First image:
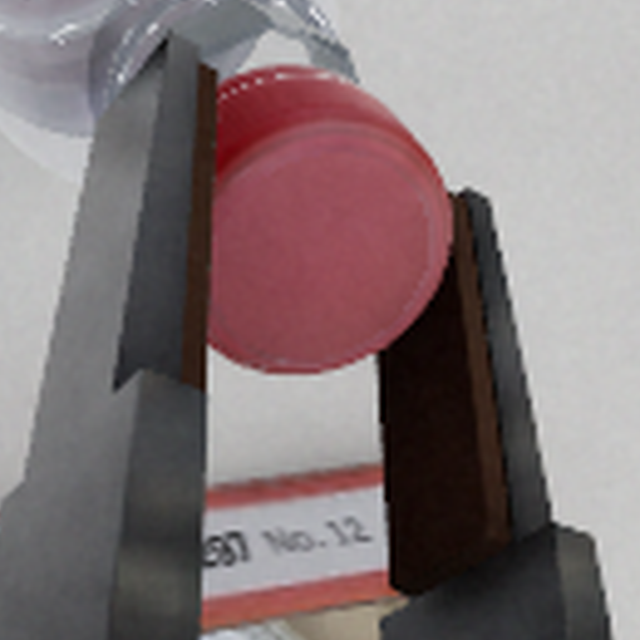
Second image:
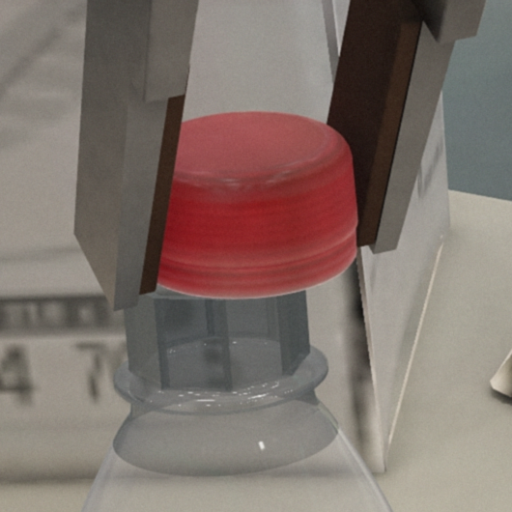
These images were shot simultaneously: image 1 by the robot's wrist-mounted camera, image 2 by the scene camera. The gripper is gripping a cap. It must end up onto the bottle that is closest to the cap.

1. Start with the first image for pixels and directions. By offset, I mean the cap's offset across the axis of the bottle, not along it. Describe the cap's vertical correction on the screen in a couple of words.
Move it up
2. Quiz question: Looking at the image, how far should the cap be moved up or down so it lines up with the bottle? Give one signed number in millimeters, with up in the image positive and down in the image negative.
+6.6 mm
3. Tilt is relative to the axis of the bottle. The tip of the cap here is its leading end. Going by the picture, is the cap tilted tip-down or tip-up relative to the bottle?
tip-up
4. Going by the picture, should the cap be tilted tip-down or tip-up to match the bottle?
tip-down
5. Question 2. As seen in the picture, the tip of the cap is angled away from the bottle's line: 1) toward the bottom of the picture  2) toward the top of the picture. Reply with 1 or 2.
2
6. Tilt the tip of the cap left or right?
Left
